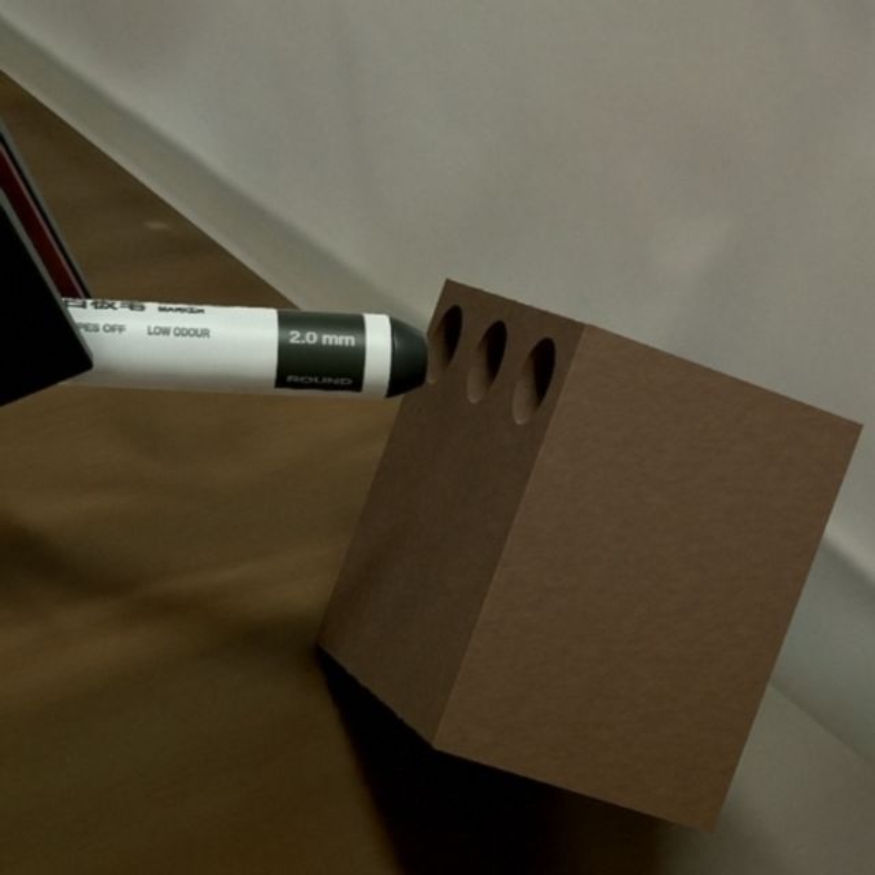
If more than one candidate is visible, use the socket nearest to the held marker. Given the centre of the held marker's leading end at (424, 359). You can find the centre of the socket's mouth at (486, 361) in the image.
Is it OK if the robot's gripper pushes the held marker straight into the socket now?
Not yet. Swing the held marker's tail end 17 degrees up in the image and 9 degrees towards the camera, pivoting on its leading end. Move the held marker 3.7 mm up in the image and 7.2 mm away from the camera. Then push it straight in.
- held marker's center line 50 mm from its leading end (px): (169, 346)
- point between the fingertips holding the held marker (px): (31, 336)
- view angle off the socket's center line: 71 degrees
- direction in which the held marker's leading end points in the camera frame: [0.99, 0.04, 0.15]
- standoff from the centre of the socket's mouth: 14.8 mm
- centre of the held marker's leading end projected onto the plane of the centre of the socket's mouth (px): (491, 383)
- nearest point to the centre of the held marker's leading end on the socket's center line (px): (420, 337)
